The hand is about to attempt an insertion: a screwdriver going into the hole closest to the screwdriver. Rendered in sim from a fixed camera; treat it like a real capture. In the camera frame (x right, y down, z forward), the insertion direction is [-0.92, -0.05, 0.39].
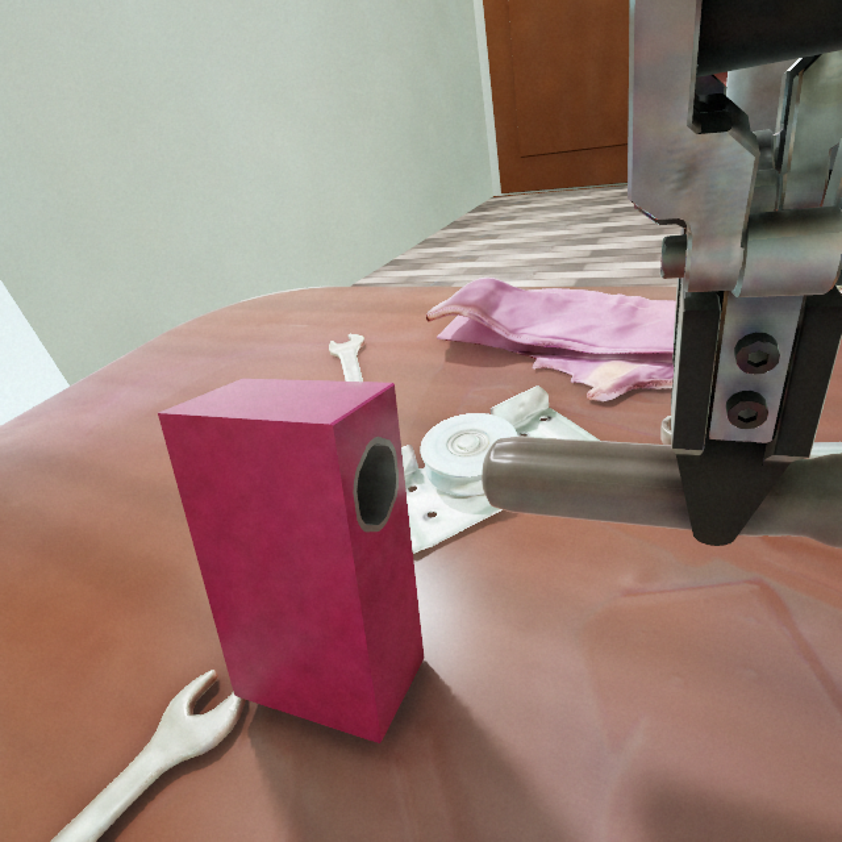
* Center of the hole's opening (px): (378, 484)
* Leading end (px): (487, 472)
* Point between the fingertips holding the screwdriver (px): (712, 510)
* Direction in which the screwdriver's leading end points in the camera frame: [-0.92, -0.04, 0.40]
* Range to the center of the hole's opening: 13.9 cm
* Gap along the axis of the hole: 25.3 mm
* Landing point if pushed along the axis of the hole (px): (401, 464)
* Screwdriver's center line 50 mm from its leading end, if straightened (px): (695, 492)

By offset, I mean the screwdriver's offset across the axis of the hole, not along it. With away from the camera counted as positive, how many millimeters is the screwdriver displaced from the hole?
13.7 mm

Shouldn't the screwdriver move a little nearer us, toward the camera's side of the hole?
Yes
